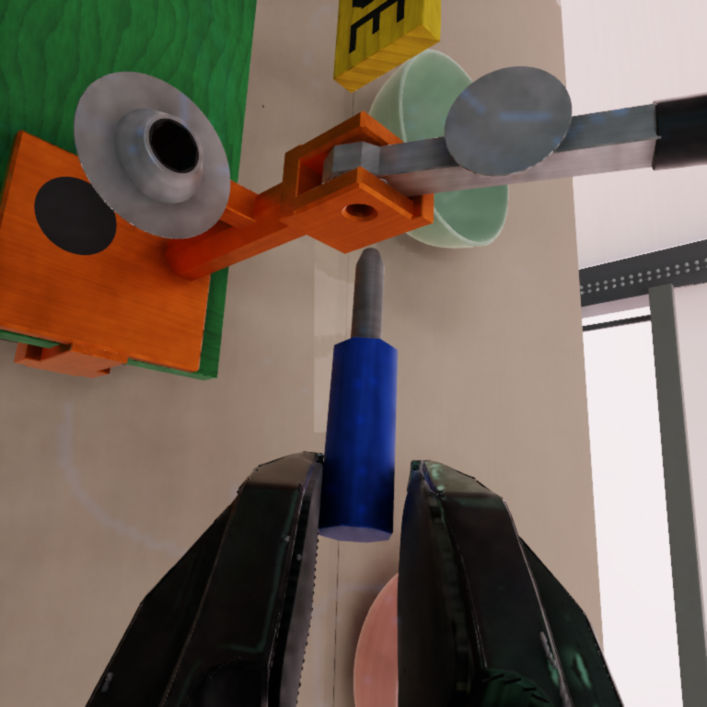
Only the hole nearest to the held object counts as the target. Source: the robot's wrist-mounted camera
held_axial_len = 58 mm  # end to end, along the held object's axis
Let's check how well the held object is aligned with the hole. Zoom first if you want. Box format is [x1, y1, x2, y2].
[220, 140, 480, 400]
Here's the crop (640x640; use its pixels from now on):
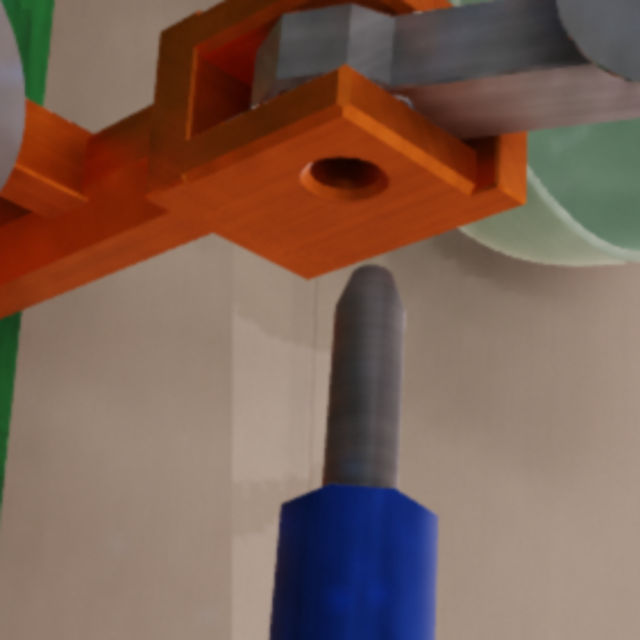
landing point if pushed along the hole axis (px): (379, 151)

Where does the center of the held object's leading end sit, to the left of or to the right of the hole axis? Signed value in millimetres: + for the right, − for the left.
3

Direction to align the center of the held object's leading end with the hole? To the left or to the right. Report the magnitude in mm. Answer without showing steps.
3 mm left

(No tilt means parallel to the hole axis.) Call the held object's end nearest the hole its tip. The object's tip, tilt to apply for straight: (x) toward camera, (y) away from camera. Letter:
x
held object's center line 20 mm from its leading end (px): (360, 474)
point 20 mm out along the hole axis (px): (332, 384)
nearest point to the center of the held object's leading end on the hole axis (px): (337, 299)

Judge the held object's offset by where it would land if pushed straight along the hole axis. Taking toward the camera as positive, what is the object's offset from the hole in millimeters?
5 mm
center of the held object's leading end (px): (372, 276)
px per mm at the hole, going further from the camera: 5.2
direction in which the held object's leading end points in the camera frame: [0.06, -0.87, 0.48]
